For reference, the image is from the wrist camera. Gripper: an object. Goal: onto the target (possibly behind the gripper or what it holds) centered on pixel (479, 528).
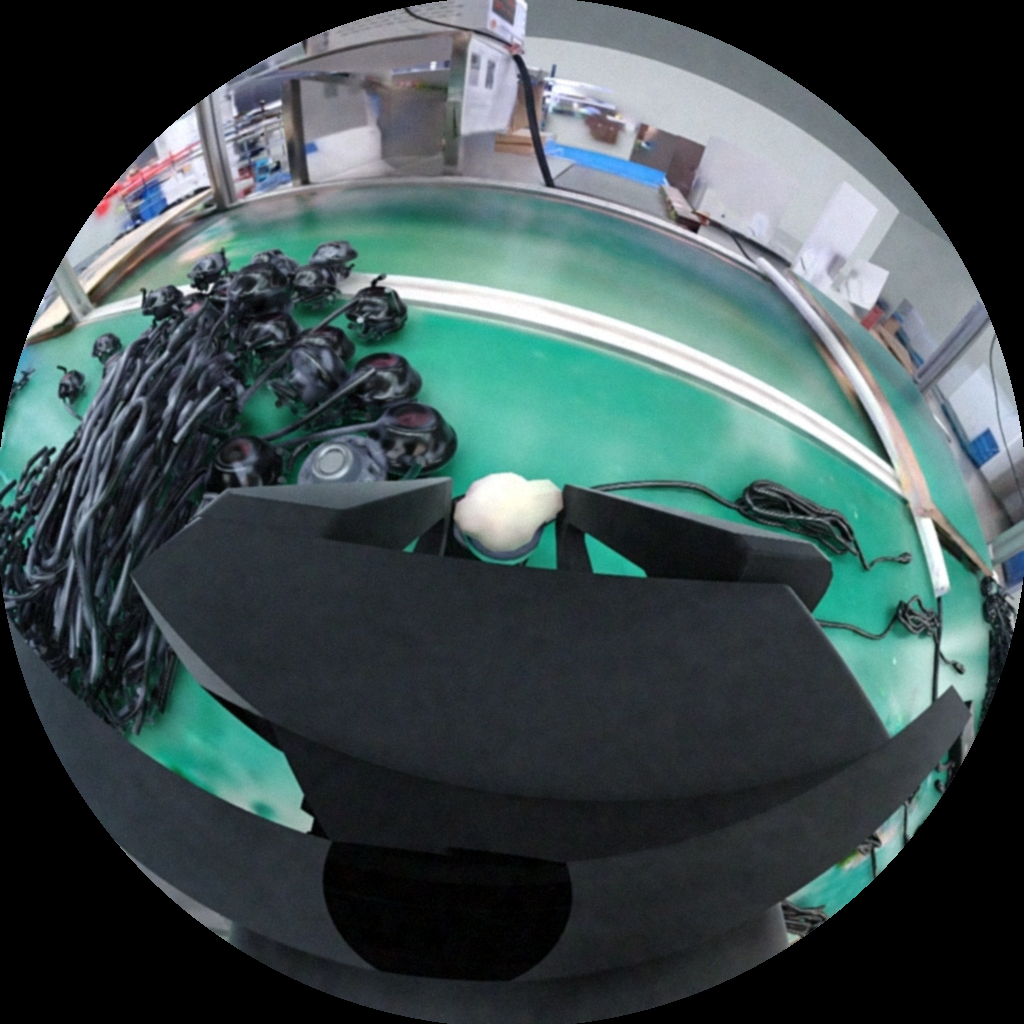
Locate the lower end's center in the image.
(502, 526)
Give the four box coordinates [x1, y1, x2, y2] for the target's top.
[452, 504, 505, 553]
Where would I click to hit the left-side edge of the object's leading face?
(462, 520)
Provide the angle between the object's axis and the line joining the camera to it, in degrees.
23 degrees
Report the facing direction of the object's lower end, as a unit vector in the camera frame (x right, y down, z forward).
[-0.11, 0.41, 0.90]
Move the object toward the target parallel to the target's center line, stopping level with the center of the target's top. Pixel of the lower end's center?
(498, 542)
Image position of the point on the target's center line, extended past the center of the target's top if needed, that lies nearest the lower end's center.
(480, 511)
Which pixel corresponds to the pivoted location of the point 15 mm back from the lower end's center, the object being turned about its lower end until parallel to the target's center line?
(507, 505)
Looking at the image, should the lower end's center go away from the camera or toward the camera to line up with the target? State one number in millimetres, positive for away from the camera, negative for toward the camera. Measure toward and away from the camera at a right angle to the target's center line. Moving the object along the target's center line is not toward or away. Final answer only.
+4.0
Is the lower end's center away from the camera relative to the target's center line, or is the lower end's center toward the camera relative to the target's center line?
Toward
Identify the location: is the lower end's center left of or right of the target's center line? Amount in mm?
Right, 7.5 mm
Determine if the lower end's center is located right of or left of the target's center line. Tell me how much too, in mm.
Right, 7.5 mm
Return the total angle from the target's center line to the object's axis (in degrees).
1 degree
